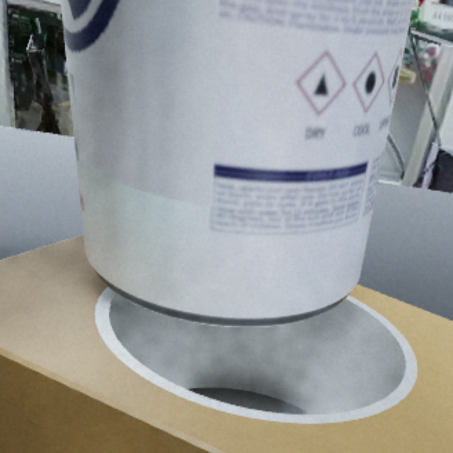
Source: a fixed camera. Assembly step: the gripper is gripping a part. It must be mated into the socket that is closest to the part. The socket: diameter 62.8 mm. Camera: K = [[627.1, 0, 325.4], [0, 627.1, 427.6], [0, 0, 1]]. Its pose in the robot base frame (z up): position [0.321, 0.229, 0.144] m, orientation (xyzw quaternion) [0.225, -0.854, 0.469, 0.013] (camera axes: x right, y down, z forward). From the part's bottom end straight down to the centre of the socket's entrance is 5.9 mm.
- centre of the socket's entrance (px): (264, 327)
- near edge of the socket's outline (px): (256, 409)
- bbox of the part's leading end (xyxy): [91, 212, 353, 329]
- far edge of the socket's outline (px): (270, 272)
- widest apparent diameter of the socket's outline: 302 px
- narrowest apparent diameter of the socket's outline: 137 px
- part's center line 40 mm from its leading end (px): (237, 63)
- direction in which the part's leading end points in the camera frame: [-0.15, 0.77, 0.62]
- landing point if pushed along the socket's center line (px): (223, 286)
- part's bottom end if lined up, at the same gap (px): (269, 302)

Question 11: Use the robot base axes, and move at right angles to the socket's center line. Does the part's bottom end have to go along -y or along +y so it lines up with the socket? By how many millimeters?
+y, 11 mm

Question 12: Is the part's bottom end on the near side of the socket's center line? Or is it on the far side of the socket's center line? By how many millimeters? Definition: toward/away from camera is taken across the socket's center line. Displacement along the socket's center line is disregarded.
far side, 17 mm

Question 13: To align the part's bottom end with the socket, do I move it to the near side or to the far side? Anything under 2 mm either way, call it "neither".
near side

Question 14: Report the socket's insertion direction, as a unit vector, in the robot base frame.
[0.00, 0.00, -1.00]

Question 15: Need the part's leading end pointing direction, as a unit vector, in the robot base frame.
[-0.06, -0.09, -0.99]

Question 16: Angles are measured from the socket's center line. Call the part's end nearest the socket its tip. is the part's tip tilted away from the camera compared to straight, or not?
yes

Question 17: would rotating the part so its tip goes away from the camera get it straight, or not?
no

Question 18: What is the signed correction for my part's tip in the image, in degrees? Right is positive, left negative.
-5°

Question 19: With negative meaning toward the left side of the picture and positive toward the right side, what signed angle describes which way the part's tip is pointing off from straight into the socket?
+5°
